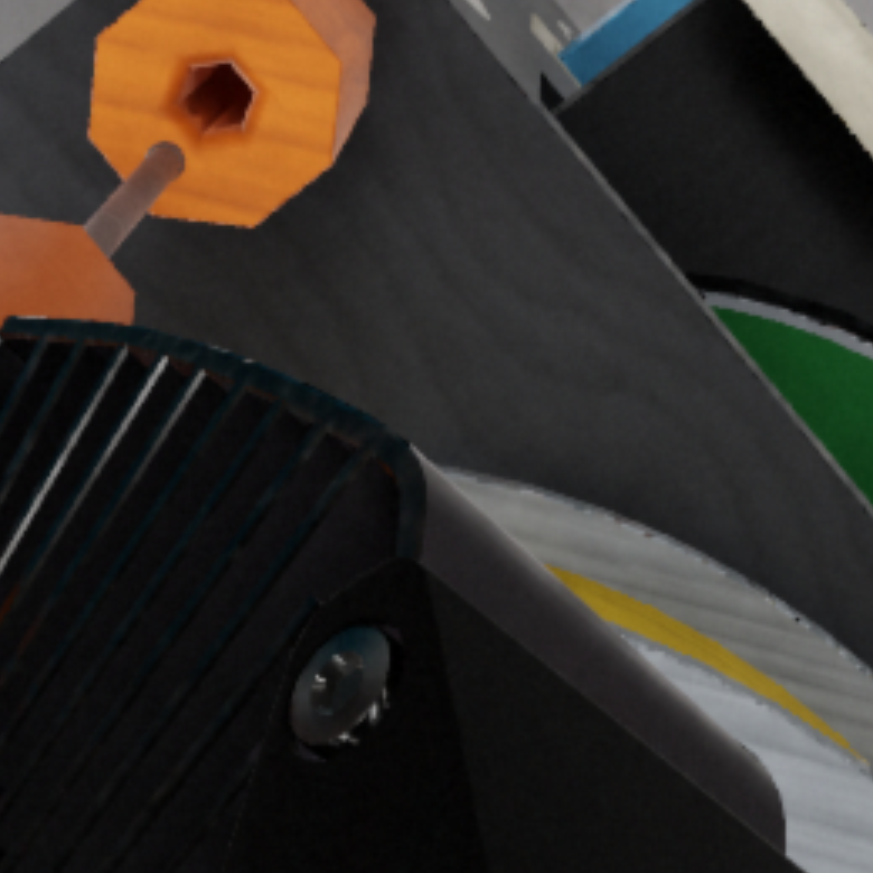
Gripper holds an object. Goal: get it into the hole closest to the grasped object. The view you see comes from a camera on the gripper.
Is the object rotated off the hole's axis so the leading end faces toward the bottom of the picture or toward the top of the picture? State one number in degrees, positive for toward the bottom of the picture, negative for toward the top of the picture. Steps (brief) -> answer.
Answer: Leading end at (169, 157)
30 mm back along its center line: (92, 246)
If it were straight, that would be at (111, 216)
The difference has a component of 31.3 px toward the bottom of the picture
At about 13.14 px/mm, that's 31.3 / 13.14 = 2.4 mm
Its rear end leans asin(2.4 / 30) = 5° that way, so its leading end points toward the top of the picture
So: -5
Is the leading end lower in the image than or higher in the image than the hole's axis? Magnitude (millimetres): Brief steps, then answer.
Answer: Leading end at (169, 157), hole at (213, 100)
Gap along the axis ≈ 6.9 mm
Pushed straight in, it lands at (180, 145)
Its miss has a component of 46.2 px toward the bottom of the picture
Scale that way ≈ 11.15 px/mm
Offset = 46.2 / 11.15 = 4.1 mm
So: 4.1 mm lower
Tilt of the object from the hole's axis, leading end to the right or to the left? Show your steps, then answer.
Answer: Leading end at (169, 157)
30 mm back along its center line: (92, 246)
If it were straight, that would be at (111, 216)
The difference has a component of 18.8 px to the left
At about 13.14 px/mm, that's 18.8 / 13.14 = 1.4 mm
Its rear end leans asin(1.4 / 30) = 3° that way, so its leading end points to the right
So: right
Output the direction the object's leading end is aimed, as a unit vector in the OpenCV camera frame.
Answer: [0.20, -0.19, 0.96]
